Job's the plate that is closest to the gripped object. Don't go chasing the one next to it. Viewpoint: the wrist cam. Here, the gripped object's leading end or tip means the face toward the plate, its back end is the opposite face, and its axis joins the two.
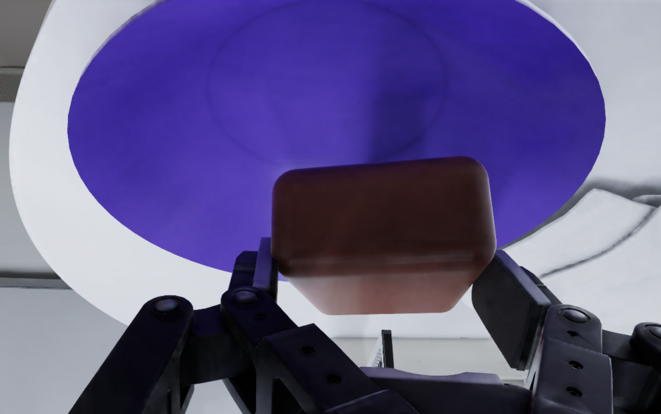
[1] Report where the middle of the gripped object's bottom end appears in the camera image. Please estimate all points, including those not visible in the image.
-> (378, 210)
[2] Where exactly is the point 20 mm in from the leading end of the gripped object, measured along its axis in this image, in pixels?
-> (381, 259)
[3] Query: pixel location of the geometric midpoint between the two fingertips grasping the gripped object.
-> (372, 261)
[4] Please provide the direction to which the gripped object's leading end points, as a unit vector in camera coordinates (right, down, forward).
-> [0.00, -0.95, 0.30]
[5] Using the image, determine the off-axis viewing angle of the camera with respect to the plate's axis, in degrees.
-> 57°
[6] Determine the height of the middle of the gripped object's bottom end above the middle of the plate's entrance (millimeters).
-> 12.2 mm
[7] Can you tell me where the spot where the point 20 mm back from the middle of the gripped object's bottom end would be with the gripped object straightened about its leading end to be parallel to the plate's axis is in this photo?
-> (381, 256)
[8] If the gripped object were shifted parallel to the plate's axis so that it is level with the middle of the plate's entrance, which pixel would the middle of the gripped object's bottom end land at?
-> (376, 183)
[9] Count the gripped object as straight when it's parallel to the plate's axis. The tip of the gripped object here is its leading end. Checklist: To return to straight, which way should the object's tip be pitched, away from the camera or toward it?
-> The tip should be pitched 11° away from the camera.
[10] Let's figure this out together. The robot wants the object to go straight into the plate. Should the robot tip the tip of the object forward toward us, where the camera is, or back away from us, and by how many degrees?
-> Back away from us, 11 degrees.
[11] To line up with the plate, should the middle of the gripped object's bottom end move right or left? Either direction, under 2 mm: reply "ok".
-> Left
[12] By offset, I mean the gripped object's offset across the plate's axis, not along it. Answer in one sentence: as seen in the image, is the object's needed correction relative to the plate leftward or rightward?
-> Its needed correction is leftward.
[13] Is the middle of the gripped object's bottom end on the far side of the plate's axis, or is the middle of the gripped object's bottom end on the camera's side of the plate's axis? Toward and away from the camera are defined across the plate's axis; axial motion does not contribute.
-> Camera's side
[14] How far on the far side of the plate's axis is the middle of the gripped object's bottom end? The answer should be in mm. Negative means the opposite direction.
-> -3.8
